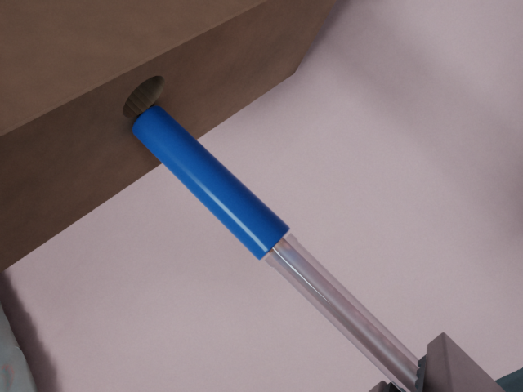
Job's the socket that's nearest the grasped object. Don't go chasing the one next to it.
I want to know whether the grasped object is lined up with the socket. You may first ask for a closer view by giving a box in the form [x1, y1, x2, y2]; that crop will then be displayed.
[70, 30, 270, 230]
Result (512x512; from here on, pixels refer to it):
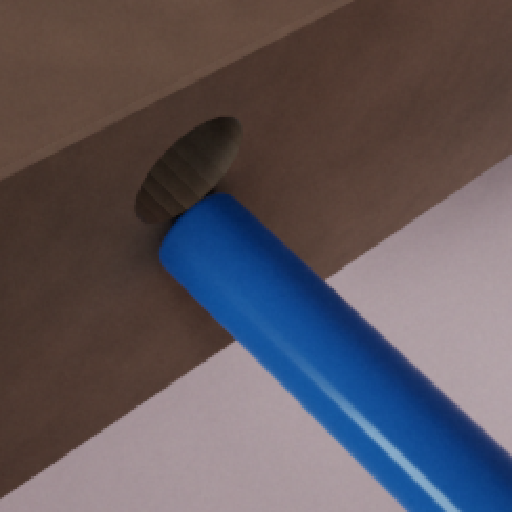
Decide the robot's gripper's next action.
Shift the grasped object 3.2 mm up in the image and 8.0 mm toward the camera. Then slide it straight in.
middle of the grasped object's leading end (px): (192, 225)
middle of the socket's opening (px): (190, 170)
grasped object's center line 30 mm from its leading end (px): (435, 460)
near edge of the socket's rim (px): (168, 148)
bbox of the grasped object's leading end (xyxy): [153, 187, 229, 262]
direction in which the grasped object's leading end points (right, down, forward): [-0.72, -0.69, 0.10]
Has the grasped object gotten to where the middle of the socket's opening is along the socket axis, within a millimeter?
yes
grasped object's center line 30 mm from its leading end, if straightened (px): (431, 462)
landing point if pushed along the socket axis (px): (190, 224)
